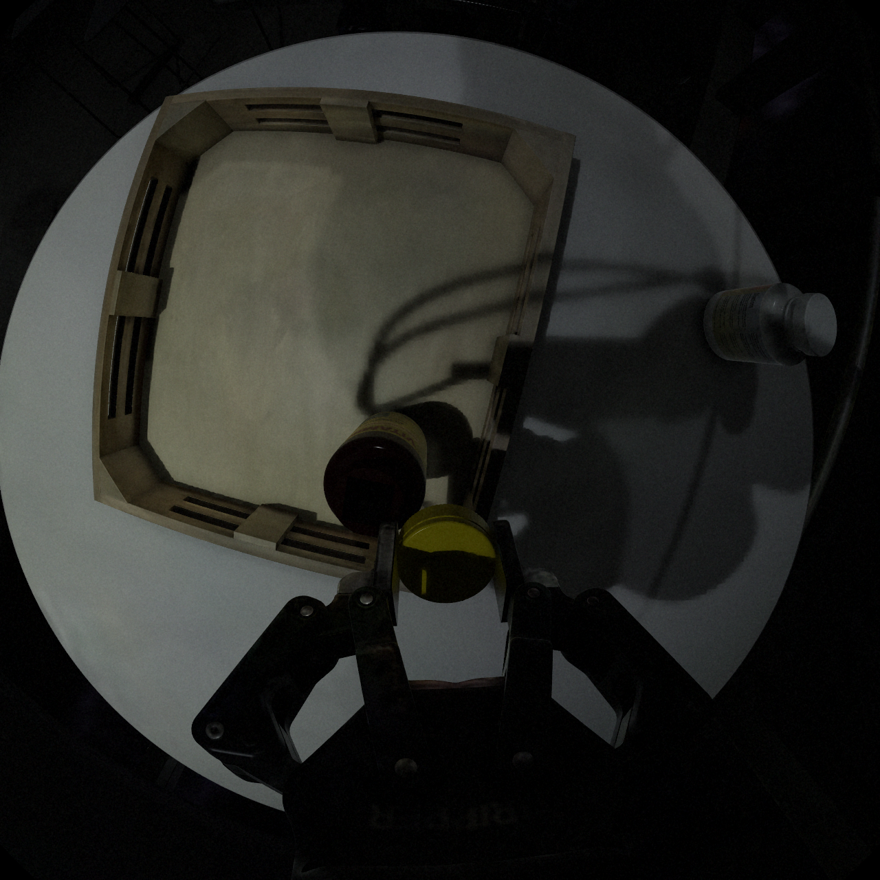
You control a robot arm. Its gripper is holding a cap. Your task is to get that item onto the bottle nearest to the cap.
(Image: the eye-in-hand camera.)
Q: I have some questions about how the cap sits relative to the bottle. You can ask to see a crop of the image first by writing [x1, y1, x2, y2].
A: [170, 270, 560, 660]
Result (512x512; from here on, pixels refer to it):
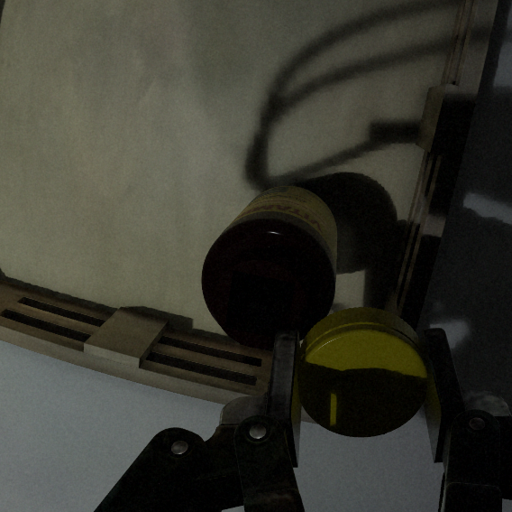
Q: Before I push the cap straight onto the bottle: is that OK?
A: No. Swing the cap's back end 5° to the near side, pivoting on its leading end. Move the cap 35.4 mm left and 8.7 mm to the near side. Then guide it straight on.
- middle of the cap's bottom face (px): (361,362)
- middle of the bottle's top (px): (259,305)
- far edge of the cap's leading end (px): (351,412)
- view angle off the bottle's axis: 23°
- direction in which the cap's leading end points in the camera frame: [-0.02, -0.29, 0.96]
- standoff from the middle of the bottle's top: 14.6 mm
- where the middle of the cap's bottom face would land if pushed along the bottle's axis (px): (359,343)
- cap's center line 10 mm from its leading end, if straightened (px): (362,377)
